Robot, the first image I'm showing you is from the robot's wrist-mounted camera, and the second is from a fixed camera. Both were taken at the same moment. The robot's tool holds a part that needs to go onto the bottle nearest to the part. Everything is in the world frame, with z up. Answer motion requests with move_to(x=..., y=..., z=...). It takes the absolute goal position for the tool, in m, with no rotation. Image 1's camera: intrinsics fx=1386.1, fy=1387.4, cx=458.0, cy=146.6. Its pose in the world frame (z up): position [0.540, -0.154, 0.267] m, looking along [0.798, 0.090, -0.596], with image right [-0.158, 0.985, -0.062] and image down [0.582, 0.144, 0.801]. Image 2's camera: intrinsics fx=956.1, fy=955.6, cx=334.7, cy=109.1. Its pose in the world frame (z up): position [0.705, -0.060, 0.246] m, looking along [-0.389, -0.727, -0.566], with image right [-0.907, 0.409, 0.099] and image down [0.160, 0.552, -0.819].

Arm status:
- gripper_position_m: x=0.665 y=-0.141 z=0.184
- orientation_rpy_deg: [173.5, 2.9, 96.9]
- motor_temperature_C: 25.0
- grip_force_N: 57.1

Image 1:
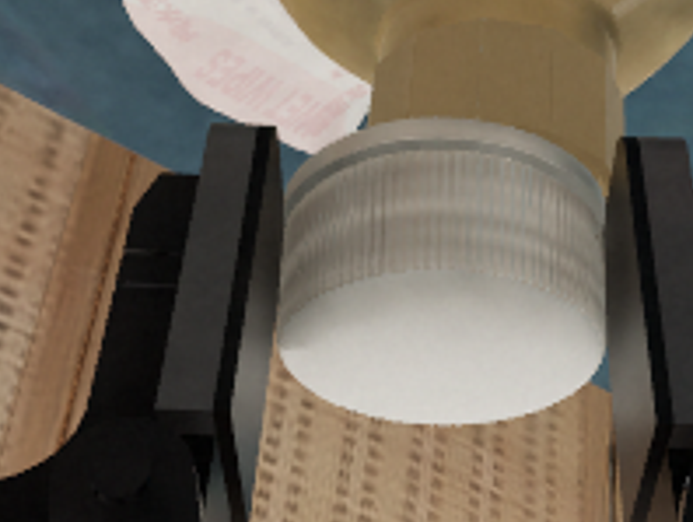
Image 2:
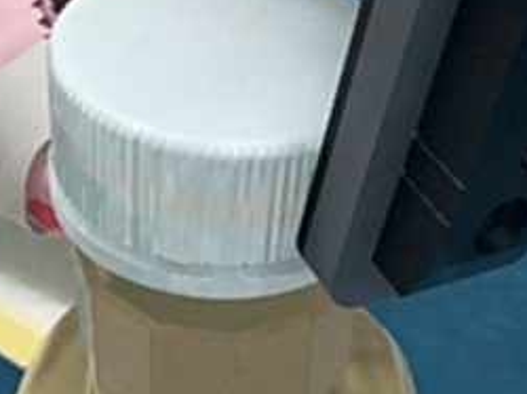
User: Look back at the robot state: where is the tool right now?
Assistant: x=0.665 y=-0.141 z=0.184

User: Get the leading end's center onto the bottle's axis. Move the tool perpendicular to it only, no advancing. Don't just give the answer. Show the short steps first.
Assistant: Now at x=0.665 y=-0.141 z=0.184
Move by x=0.002 y=0.005 z=0.000
x: 0.665 + 0.002 = 0.667
y: -0.141 + 0.005 = -0.136
z: 0.184 + 0.000 = 0.184
=> move_to(x=0.667, y=-0.136, z=0.184)

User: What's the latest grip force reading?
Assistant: 57.1 N
